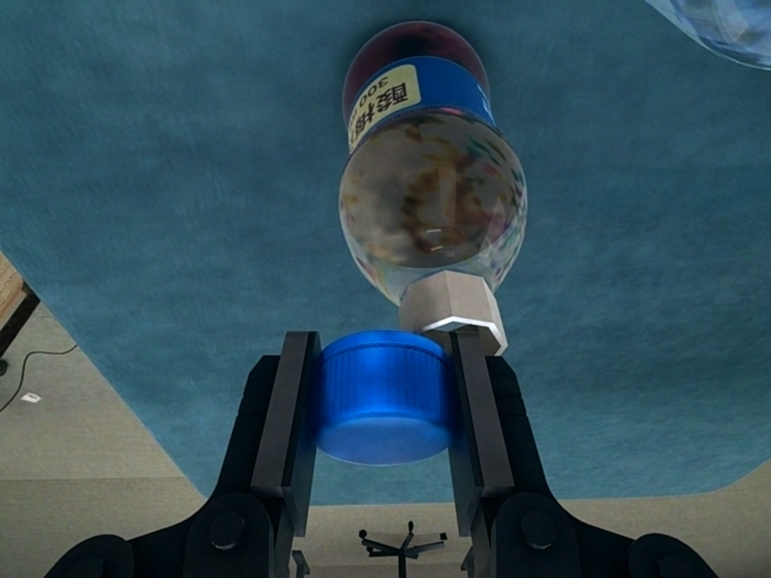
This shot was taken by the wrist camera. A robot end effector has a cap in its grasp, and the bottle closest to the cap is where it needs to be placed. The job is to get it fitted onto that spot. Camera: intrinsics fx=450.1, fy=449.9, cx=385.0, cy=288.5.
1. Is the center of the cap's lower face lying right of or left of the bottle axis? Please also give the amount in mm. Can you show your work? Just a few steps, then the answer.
Leading end at (382, 366), bottle at (453, 350)
Gap along the axis ≈ 4.2 mm
Pushed straight on, it lands at (382, 352)
Its miss has a component of 71.1 px left
Scale that way ≈ 4.21 px/mm
Offset = 71.1 / 4.21 = 16.9 mm
So: 16.9 mm left
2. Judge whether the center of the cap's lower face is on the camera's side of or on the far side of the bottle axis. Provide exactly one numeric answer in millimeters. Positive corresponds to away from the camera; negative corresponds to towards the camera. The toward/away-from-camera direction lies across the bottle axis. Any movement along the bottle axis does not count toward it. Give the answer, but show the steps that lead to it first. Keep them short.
Leading end at (382, 366), bottle at (453, 350)
Gap along the axis ≈ 4.2 mm
Pushed straight on, it lands at (382, 352)
Its miss has a component of 4.4 px towards the camera
Scale that way ≈ 2.48 px/mm
Offset = 4.4 / 2.48 = 1.8 mm
So: -1.8
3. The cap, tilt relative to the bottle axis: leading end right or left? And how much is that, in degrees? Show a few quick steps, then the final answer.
Leading end at (382, 366)
10 mm back along its center line: (383, 407)
If it were straight, that would be at (383, 405)
The difference has a component of 0.8 px left
At about 4.61 px/mm, that's 0.8 / 4.61 = 0.2 mm
Its back end leans asin(0.2 / 10) = 1° that way, so its leading end points right
So: 1 deg right
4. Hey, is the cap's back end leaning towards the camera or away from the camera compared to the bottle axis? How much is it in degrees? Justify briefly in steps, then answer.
If it were straight, the cap would be seen about 56° from end-on
It's seen about 60° from end-on
Its back end leans 60 - 56 = 4° away from the camera, so its leading end points towards the camera
So: 4 deg away
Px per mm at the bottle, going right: 4.2
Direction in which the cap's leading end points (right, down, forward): [-0.01, -0.77, 0.64]
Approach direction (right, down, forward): [-0.02, -0.72, 0.69]
